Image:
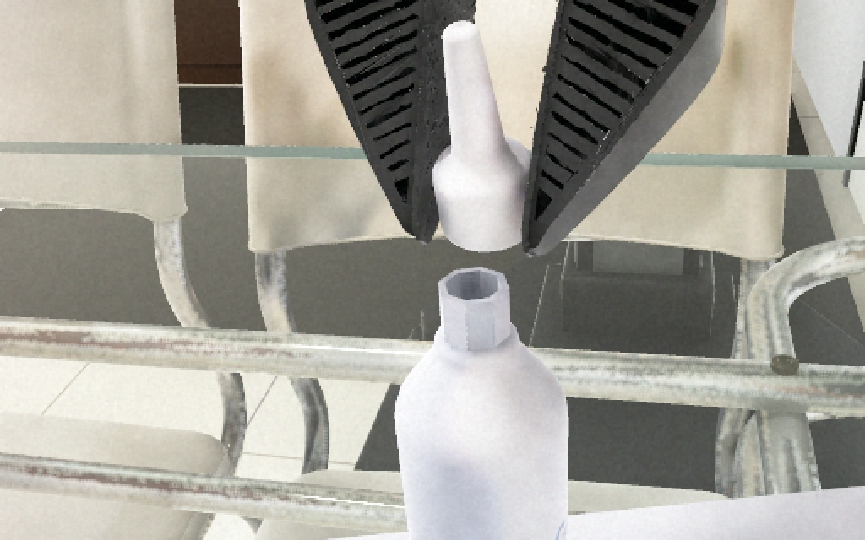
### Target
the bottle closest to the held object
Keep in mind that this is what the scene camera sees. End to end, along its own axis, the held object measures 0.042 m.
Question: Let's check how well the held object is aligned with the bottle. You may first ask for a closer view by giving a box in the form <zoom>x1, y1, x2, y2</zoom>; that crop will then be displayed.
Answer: <zoom>240, 0, 750, 510</zoom>
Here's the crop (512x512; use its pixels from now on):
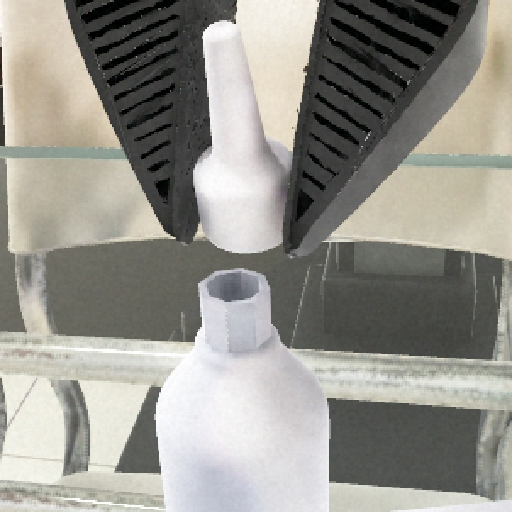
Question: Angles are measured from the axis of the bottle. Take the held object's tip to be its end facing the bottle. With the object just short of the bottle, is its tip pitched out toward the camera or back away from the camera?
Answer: Back away from the camera
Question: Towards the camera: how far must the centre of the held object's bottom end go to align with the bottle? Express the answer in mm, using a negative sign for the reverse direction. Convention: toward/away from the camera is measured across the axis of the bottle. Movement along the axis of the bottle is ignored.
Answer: -1
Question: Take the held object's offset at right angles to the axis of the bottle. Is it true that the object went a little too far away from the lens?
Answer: No
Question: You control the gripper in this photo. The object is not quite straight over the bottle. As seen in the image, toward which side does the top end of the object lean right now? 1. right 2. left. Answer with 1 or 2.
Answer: 2
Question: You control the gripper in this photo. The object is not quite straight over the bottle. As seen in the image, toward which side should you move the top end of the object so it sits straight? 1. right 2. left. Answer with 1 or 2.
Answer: 1
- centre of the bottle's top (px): (234, 286)
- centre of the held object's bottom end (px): (251, 221)
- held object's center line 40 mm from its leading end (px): (222, 40)
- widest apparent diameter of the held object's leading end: 101 px
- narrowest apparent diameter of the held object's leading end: 66 px
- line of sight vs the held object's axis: 48.6°
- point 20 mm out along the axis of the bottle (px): (228, 197)
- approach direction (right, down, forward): [0.07, 0.86, 0.50]
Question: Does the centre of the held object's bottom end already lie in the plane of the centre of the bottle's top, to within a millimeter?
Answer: no
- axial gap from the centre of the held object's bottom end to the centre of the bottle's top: 15 mm
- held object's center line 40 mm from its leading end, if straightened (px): (242, 14)
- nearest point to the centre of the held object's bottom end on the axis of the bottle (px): (229, 219)
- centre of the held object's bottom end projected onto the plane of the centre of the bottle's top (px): (255, 288)
